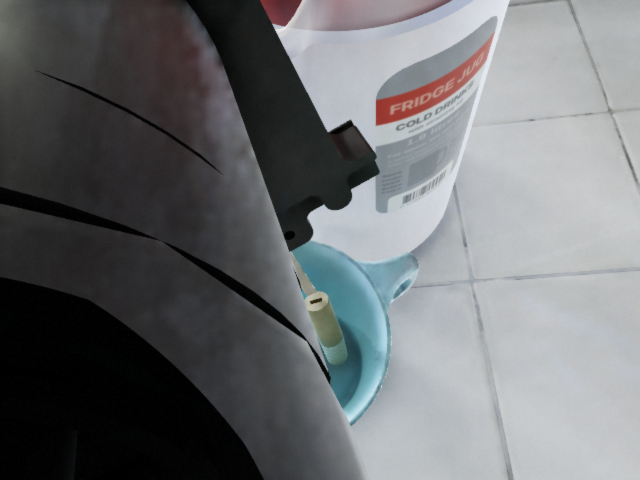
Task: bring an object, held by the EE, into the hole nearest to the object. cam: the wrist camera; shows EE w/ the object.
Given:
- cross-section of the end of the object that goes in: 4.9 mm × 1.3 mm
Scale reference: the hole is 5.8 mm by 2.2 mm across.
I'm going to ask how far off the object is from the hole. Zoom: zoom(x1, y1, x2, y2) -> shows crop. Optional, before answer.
zoom(260, 250, 360, 350)
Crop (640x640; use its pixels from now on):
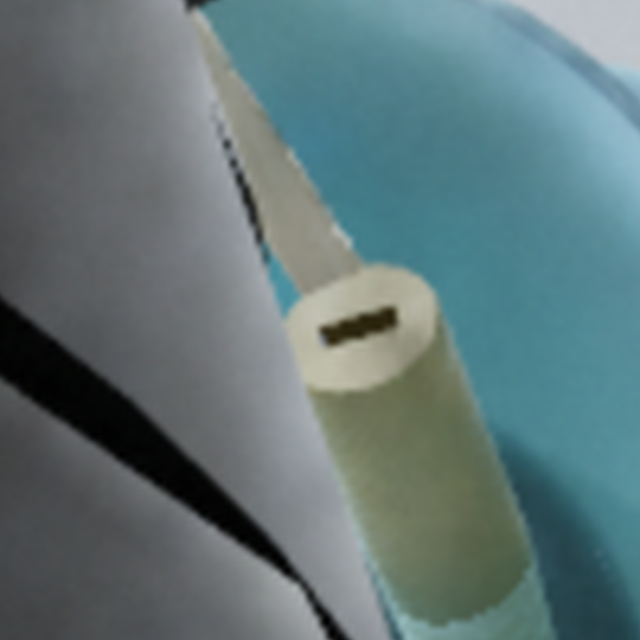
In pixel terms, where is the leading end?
x=332, y=278
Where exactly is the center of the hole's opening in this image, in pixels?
x=358, y=327
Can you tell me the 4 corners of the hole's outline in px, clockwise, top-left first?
x=317, y=327, x=395, y=304, x=399, y=326, x=321, y=350
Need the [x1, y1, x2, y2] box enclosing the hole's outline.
[317, 304, 399, 350]
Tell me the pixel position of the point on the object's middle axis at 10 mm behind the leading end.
x=264, y=175
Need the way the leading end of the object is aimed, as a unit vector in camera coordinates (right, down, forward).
[0.46, 0.76, 0.46]
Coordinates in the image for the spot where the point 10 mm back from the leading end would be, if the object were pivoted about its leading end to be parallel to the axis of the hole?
x=291, y=181
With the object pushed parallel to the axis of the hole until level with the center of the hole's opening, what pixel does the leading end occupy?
x=345, y=311
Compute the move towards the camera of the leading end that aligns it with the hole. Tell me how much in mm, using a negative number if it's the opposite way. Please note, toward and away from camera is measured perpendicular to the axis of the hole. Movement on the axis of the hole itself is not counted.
2
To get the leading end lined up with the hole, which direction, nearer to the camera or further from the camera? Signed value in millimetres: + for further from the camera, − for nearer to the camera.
-2
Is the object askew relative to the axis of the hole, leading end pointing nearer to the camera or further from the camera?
Nearer
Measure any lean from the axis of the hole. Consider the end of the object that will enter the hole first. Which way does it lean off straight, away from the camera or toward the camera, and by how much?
Toward the camera, 11°
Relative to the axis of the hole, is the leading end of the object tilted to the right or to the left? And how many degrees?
Right, 9°
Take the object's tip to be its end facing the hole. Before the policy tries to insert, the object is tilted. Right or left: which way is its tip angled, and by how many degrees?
Right, 9 degrees
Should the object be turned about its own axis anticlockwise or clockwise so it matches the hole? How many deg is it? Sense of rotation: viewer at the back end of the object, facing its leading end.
Can't tell exactly from this view: probably between 1° clockwise and 30° anticlockwise. A closer look or another angle would help.
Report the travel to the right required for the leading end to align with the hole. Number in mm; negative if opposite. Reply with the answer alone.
0
